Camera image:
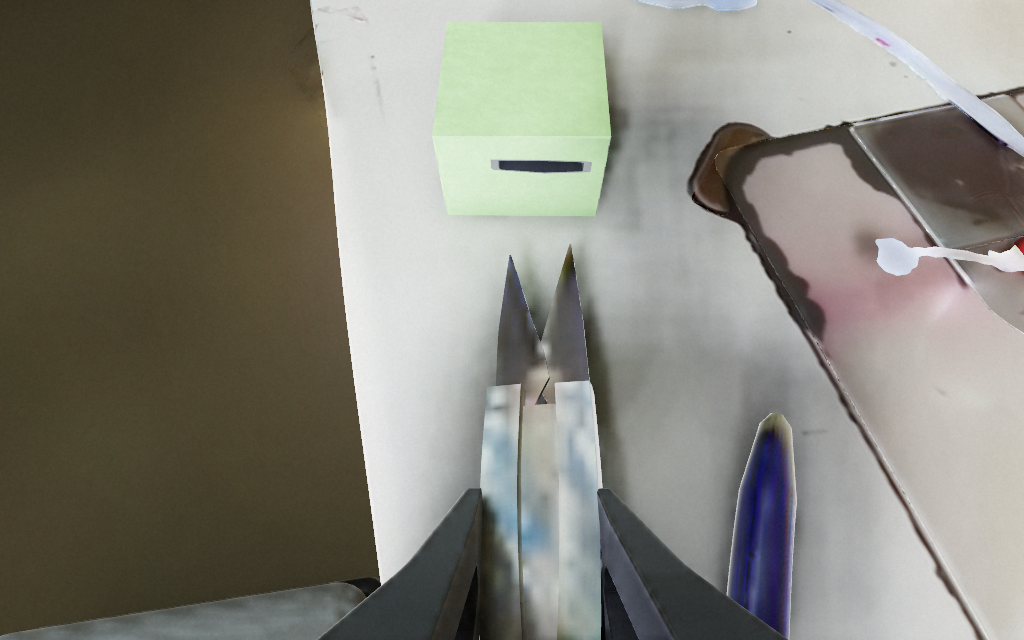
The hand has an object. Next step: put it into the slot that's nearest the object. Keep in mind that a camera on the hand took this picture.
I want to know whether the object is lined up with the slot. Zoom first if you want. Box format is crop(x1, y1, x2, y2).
crop(310, 70, 880, 640)
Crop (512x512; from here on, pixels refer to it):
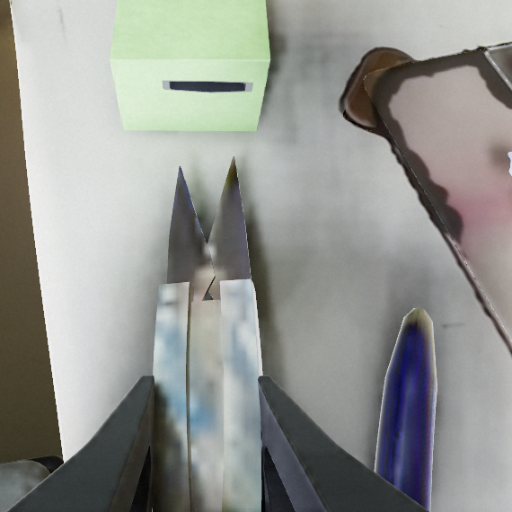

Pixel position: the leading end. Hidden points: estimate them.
(207, 161)

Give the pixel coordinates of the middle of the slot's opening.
(207, 86)

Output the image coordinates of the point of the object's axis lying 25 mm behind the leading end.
(208, 233)

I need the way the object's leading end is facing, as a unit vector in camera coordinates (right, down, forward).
[0.01, -0.86, 0.51]

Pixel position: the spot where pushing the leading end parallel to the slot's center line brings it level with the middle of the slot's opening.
(206, 98)

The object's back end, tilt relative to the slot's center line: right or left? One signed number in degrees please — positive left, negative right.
-1

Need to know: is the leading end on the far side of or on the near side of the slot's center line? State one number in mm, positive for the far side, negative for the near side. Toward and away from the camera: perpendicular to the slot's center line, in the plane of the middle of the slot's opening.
5.3

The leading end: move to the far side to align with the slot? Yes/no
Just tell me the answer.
No

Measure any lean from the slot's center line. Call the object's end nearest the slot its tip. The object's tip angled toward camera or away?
away

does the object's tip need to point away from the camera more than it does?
no

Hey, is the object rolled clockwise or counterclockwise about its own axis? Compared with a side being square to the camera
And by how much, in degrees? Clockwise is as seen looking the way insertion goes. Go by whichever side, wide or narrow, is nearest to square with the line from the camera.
Counterclockwise, 11 degrees

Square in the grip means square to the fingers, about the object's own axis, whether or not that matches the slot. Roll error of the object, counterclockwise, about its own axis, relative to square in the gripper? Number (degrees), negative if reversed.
13

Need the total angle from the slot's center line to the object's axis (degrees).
3 degrees
